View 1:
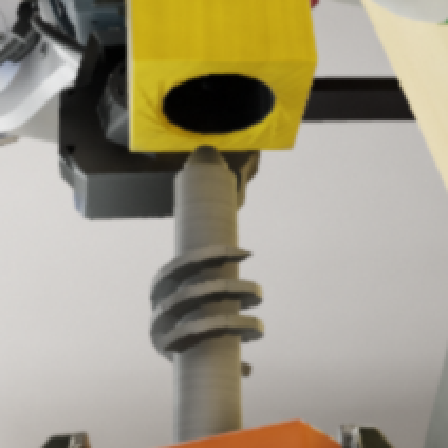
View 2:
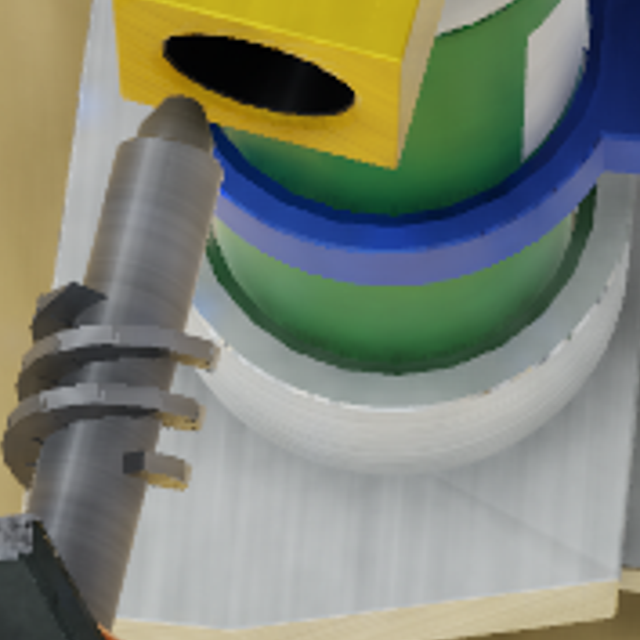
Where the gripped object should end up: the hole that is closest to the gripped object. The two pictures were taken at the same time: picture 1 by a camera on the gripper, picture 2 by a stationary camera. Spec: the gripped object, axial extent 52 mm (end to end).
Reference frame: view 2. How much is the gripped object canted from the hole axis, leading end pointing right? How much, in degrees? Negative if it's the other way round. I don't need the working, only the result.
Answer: -3
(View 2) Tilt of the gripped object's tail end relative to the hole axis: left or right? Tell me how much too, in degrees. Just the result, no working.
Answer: right, 3°
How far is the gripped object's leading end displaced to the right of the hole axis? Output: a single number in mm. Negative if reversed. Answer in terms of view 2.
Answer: -4
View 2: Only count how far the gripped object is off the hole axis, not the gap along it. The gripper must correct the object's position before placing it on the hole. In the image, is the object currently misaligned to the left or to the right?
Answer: To the left
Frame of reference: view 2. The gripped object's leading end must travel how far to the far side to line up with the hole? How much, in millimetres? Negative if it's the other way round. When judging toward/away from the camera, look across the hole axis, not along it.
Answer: 1
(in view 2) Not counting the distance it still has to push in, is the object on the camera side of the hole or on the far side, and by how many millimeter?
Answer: On the camera side, 1 mm.
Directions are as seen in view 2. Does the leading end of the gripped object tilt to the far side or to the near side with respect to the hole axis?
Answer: far side
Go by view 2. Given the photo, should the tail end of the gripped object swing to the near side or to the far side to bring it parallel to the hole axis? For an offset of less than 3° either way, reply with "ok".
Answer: far side
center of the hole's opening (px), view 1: [218, 108]
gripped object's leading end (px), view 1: [205, 149]
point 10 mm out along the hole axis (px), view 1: [225, 185]
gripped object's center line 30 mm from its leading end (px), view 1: [207, 394]
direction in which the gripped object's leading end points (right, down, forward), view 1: [-0.01, -0.87, 0.49]
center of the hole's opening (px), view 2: [257, 80]
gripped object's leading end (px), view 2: [184, 101]
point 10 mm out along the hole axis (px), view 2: [213, 222]
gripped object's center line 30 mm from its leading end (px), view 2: [77, 535]
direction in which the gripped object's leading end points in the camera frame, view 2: [0.22, -0.90, 0.37]
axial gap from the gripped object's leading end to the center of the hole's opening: 3 mm
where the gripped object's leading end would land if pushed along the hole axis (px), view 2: [198, 57]
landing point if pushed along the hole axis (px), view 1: [203, 126]
